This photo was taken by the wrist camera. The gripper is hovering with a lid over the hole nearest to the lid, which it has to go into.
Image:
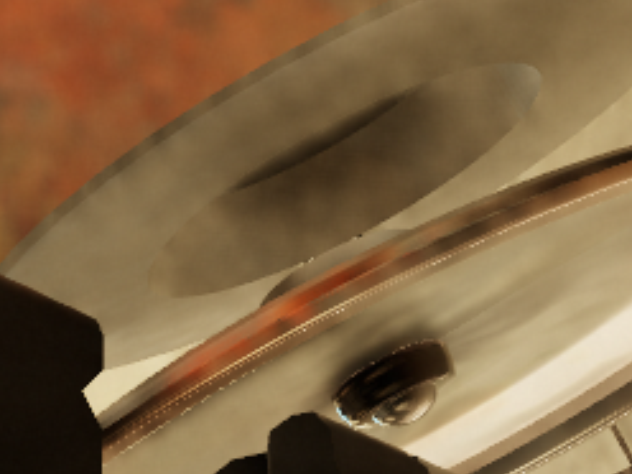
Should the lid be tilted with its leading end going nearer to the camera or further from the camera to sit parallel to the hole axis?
nearer
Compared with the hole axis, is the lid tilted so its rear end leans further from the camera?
no
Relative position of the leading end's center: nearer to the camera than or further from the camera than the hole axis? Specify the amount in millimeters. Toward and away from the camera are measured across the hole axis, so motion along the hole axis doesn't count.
further, 2 mm
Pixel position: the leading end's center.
(339, 278)
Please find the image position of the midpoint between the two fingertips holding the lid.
(146, 389)
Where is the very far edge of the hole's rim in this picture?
(366, 231)
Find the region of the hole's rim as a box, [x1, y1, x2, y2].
[148, 62, 541, 297]
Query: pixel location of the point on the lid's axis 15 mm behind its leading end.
(414, 420)
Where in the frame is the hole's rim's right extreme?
(541, 82)
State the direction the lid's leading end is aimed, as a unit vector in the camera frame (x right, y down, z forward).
[-0.40, -0.80, 0.44]
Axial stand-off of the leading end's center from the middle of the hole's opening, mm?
7 mm
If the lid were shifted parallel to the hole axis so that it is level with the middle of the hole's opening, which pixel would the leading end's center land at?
(305, 217)
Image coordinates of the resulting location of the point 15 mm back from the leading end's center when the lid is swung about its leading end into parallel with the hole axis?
(417, 422)
